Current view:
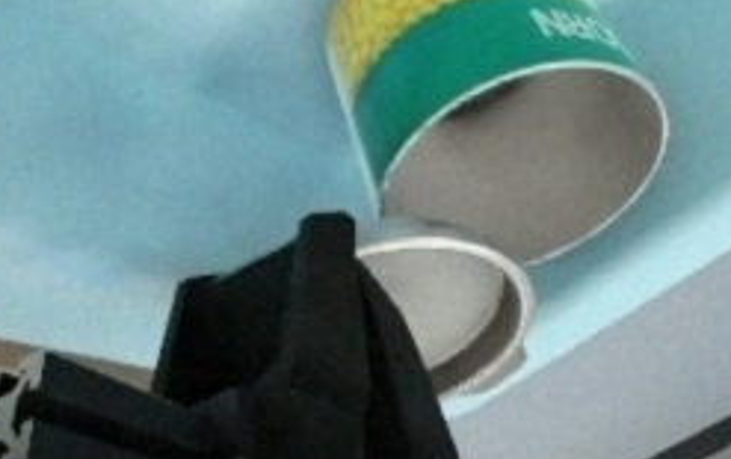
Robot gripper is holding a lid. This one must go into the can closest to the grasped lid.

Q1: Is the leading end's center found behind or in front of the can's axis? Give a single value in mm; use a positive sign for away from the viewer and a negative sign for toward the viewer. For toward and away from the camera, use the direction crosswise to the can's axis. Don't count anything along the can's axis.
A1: +7.9

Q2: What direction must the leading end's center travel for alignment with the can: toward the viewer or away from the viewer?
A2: toward

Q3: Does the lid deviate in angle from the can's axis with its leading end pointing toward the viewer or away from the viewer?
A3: away

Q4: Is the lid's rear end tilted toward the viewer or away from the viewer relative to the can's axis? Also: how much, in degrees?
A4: 3° toward

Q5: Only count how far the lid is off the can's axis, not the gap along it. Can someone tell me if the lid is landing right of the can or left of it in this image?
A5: It's landing left of it.

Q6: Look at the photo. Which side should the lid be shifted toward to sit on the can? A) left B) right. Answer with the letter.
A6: B
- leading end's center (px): (372, 310)
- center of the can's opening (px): (524, 184)
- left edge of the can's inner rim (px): (388, 235)
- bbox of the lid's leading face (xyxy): [234, 215, 502, 384]
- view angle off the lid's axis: 56°
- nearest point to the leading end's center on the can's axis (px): (544, 223)
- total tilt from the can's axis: 3°
